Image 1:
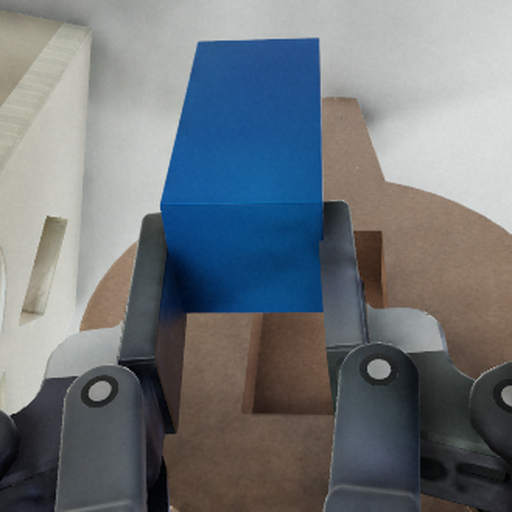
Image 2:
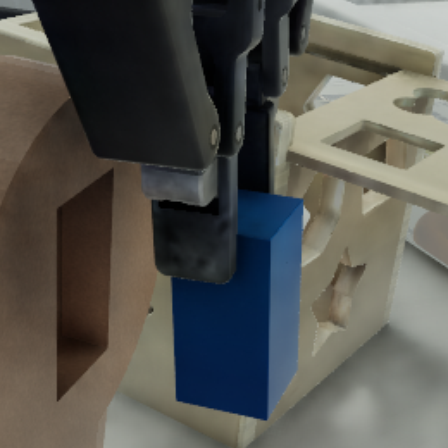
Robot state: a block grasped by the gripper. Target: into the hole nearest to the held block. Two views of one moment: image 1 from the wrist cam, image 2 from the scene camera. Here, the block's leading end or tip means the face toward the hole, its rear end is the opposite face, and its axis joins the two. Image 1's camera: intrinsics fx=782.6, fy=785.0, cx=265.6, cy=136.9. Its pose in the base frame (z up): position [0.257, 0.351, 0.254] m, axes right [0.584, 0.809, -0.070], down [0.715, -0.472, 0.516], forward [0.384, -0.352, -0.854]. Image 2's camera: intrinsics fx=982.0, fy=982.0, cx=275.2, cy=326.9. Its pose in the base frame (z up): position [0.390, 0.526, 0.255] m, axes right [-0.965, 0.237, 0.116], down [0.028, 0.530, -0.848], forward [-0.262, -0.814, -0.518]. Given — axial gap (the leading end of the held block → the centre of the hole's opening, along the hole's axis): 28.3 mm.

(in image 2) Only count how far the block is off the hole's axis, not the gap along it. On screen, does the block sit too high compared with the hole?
Yes
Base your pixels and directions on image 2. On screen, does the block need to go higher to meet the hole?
No
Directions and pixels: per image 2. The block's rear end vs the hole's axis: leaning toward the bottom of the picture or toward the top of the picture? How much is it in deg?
up, 4°
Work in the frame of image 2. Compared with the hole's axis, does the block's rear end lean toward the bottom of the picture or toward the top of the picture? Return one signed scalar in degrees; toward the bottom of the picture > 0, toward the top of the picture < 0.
-4
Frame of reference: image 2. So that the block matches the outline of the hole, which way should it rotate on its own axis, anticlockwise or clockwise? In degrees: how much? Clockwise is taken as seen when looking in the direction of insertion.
clockwise, 1°
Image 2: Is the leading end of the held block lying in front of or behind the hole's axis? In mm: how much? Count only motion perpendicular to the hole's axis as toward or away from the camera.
behind, 11.7 mm
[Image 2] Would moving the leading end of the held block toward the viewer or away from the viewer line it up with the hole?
toward
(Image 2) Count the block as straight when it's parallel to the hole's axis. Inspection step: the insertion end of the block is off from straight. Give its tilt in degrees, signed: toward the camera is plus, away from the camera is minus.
-4°
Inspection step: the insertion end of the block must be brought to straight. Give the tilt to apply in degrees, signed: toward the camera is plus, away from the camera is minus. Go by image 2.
4°
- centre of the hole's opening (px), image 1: (320, 310)
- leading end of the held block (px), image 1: (259, 214)
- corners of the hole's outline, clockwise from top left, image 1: (263, 231), (381, 230), (398, 416), (240, 413)
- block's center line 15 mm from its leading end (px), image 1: (255, 162)
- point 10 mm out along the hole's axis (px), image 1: (319, 278)
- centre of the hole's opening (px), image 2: (85, 285)
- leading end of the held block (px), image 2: (192, 293)
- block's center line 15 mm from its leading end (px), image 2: (239, 302)
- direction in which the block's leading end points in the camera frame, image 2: [-0.95, -0.18, 0.27]
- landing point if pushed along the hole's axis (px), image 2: (105, 270)
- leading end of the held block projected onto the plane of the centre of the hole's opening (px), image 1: (267, 306)
